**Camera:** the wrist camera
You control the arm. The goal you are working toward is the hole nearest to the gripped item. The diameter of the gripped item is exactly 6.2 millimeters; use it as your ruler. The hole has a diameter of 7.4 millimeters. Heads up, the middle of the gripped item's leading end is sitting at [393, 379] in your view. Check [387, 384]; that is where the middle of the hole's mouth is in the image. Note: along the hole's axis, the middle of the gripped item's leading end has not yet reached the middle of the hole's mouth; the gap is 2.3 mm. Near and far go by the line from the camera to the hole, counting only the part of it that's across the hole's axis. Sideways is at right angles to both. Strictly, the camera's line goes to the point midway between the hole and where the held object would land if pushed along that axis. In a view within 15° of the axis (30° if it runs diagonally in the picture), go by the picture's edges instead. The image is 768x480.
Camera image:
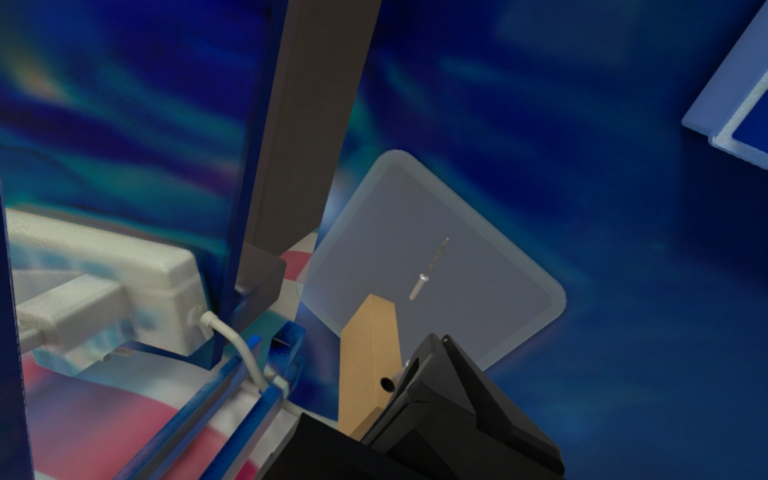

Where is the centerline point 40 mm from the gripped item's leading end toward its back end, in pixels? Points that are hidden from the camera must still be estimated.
[438, 346]

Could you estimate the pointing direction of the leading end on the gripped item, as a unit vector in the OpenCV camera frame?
[-0.49, 0.59, 0.65]

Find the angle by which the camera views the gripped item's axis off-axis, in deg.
38 degrees

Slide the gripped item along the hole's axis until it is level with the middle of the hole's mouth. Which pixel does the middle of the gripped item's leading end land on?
[391, 382]

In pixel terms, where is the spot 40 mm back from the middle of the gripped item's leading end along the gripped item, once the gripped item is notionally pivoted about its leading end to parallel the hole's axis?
[439, 330]

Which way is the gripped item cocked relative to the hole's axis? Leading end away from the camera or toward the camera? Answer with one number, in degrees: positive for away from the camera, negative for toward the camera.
+12

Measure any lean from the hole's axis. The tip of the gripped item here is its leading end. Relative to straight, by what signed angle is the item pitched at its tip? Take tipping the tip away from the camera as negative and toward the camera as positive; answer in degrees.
-12°

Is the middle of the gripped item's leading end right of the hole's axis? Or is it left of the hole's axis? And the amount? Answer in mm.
Right, 0.4 mm

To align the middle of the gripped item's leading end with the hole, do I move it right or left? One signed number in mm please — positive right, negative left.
-0.4

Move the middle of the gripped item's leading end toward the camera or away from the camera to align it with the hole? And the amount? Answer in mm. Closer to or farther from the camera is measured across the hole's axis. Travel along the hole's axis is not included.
Toward, 3.1 mm
